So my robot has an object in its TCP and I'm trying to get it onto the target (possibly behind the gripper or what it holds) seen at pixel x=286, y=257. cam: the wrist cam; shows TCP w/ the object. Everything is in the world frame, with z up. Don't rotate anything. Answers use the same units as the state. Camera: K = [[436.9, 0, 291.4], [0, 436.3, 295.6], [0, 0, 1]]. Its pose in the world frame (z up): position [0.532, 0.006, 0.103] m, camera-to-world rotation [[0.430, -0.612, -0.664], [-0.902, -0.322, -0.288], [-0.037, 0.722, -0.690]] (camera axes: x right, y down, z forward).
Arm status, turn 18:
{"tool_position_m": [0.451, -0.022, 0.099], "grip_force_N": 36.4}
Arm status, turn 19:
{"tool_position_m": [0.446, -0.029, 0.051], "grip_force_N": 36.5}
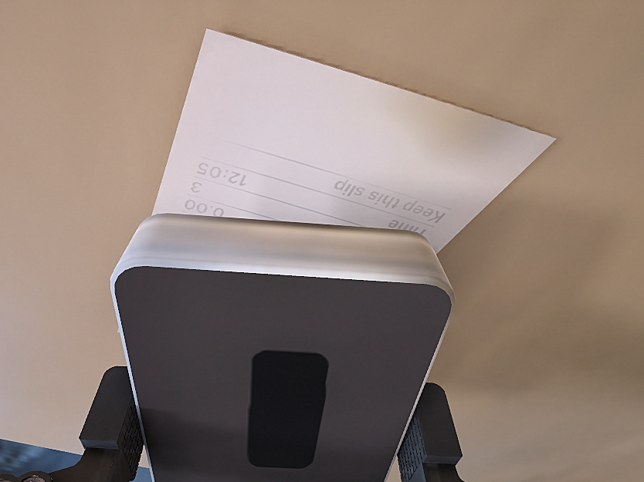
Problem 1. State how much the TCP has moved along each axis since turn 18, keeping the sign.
[-0.005, -0.007, -0.048]
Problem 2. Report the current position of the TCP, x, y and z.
[0.446, -0.029, 0.051]
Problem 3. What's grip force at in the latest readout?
36.5 N
